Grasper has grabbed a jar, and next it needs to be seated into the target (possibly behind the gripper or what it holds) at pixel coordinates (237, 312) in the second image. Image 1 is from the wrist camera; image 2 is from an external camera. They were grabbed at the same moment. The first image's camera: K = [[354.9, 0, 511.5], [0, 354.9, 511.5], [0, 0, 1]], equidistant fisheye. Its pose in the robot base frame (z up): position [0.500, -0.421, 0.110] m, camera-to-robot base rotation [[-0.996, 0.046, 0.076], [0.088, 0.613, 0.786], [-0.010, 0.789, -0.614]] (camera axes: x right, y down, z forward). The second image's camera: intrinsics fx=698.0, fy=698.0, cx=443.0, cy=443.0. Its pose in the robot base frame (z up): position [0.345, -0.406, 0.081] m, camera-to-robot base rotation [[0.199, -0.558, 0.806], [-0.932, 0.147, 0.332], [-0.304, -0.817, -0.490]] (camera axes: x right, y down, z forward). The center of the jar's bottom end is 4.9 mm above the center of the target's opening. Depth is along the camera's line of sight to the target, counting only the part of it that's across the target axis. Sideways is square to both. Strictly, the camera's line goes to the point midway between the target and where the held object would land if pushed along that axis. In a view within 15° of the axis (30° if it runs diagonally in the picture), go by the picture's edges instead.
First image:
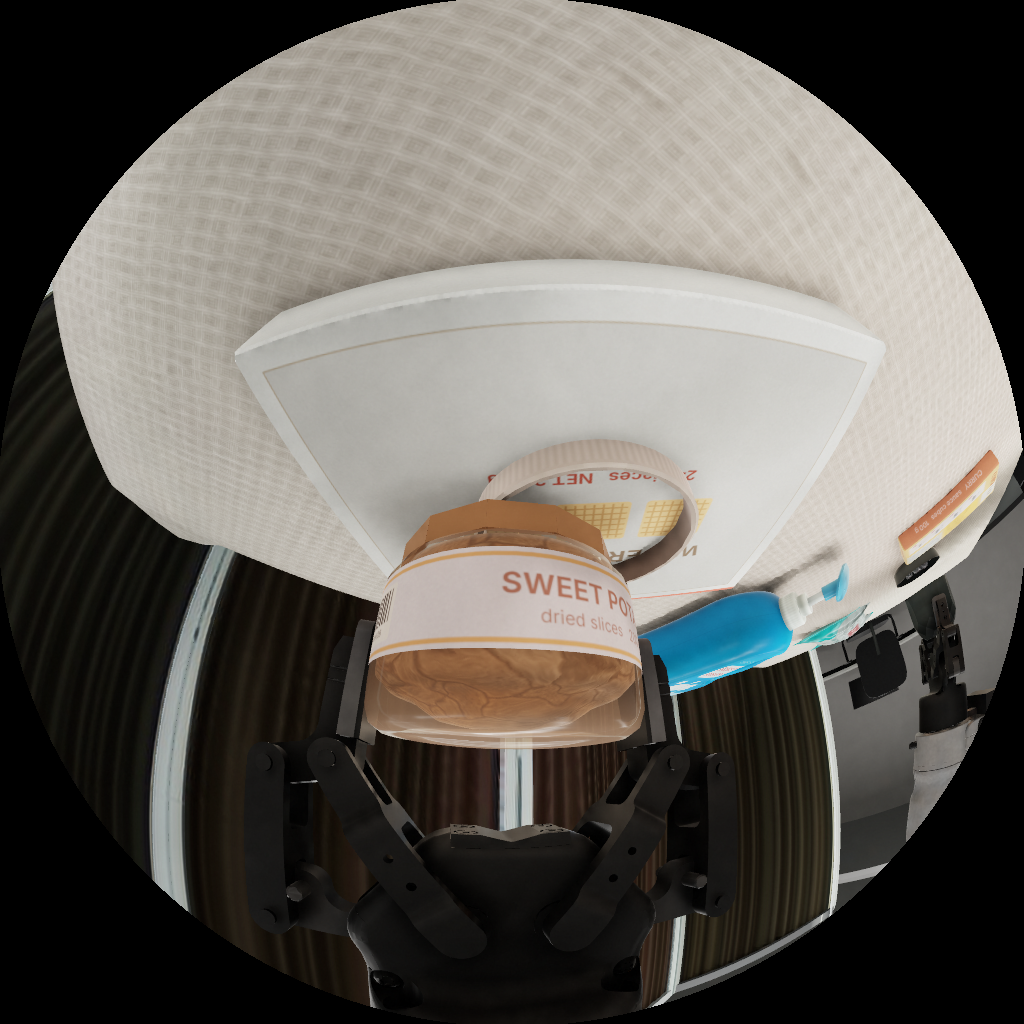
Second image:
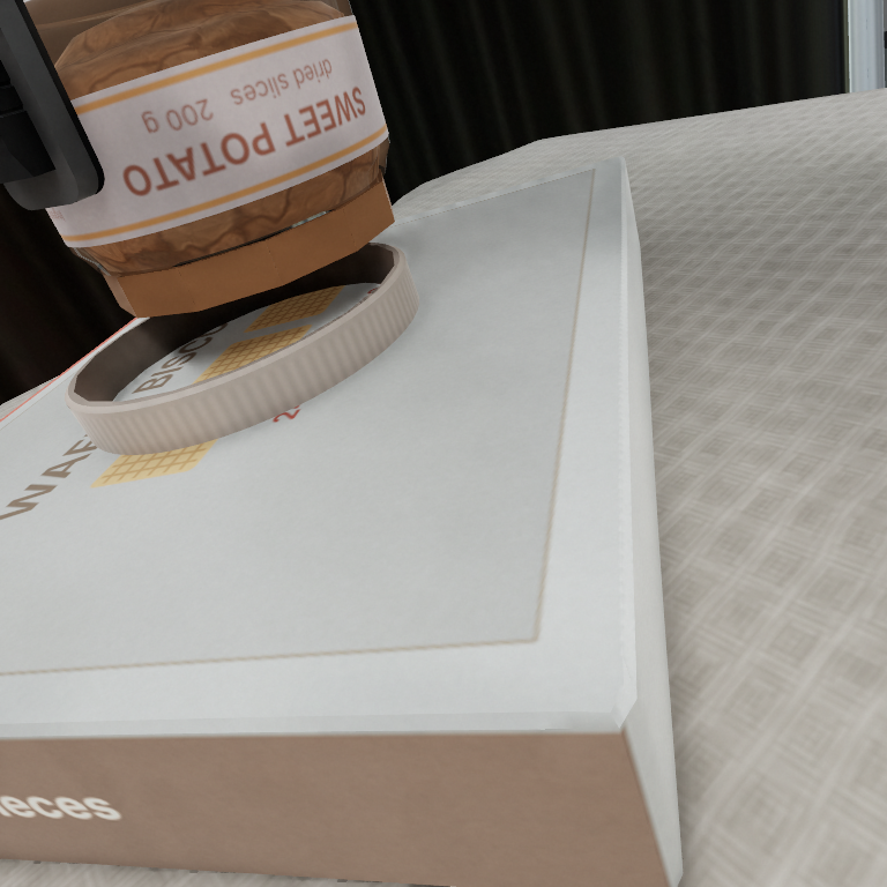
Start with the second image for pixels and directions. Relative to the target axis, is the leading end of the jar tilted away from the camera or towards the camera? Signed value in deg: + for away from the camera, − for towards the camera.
1
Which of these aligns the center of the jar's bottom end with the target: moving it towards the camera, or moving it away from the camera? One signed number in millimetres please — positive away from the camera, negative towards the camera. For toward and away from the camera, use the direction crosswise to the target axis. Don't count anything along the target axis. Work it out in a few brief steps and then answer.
The second image: leading end at [260, 254], target at [237, 312]
The first image: leading end at [507, 568], target at [588, 545]
Let g be the gap along the axis, d the offset away from the second image's camera, and s the offset to the right in the second image
s ≈ 11.3 mm
In the second image it looks 11.4 mm out along the axis: 0.97 g + 0.23 d - 0.01 s = 11.4
In the first image it looks -30.6 mm across the axis (right is positive): -0.92 d - 0.39 s = -30.6
Solving: g = 5.1 mm, d = 28.5 mm
Final answer: -28.5
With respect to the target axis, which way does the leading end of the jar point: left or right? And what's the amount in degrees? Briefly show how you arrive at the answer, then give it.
Leading end at [260, 254]
50 mm back along its center line: [174, 45]
If it were straight, that would be at [167, 48]
The difference has a component of 7.7 px right
At about 4.39 px/mm, that's 7.7 / 4.39 = 1.8 mm
Its tail end leans asin(1.8 / 50) = 2° that way, so its leading end points left
Final answer: 2 degrees left
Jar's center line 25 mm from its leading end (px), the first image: [506, 631]
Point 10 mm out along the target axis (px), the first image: [592, 569]
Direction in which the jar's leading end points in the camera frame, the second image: [0.26, 0.82, 0.51]
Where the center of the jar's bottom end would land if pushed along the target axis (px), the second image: [268, 271]
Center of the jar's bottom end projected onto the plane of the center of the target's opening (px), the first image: [507, 556]
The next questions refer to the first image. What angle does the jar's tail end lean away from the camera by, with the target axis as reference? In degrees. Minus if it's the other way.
-2
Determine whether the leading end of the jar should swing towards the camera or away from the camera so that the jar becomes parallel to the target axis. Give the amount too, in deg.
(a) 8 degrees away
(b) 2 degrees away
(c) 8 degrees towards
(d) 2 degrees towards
d
